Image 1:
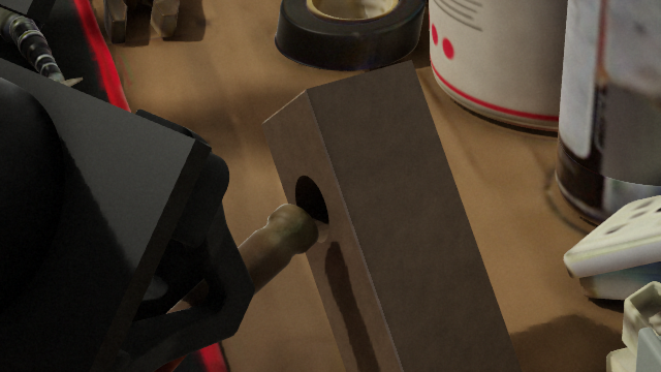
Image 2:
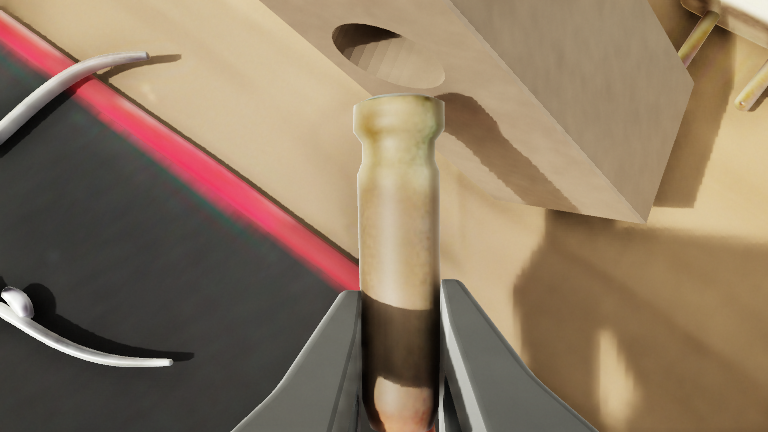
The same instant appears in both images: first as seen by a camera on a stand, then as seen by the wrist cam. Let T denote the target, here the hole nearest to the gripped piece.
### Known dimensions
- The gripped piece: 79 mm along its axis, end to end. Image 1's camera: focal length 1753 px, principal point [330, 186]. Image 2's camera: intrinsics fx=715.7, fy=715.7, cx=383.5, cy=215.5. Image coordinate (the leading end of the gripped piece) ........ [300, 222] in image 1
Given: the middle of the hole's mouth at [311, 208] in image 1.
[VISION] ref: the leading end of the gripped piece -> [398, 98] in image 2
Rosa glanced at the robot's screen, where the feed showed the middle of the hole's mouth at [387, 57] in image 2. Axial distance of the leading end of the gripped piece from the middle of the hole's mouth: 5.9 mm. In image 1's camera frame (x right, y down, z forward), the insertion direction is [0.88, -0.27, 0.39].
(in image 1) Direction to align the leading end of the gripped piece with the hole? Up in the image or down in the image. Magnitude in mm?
up, 2.5 mm
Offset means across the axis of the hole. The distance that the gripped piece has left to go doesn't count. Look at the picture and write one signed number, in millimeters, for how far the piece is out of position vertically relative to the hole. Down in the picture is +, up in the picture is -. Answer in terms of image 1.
+2.5 mm
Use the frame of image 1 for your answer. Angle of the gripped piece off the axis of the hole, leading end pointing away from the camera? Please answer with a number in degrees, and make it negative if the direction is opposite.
15
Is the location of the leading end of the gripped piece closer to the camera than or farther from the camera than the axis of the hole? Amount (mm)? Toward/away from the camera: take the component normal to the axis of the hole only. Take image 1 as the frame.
closer, 3.6 mm
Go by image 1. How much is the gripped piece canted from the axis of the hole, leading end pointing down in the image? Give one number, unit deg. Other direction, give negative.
-23
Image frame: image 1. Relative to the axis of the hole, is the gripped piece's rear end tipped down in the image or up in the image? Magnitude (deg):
down, 23 degrees
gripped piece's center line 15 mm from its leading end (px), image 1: [266, 255]
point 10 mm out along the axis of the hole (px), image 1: [279, 219]
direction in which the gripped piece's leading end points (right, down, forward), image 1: [0.58, -0.58, 0.57]
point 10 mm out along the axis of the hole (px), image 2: [363, 111]
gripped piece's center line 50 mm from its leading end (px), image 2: [412, 411]
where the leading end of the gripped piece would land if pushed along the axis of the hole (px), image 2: [412, 66]
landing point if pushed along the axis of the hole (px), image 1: [319, 216]
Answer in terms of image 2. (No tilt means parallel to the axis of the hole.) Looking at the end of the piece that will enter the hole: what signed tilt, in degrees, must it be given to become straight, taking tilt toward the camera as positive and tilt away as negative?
-7°
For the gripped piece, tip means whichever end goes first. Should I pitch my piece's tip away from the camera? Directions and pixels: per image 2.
Yes.
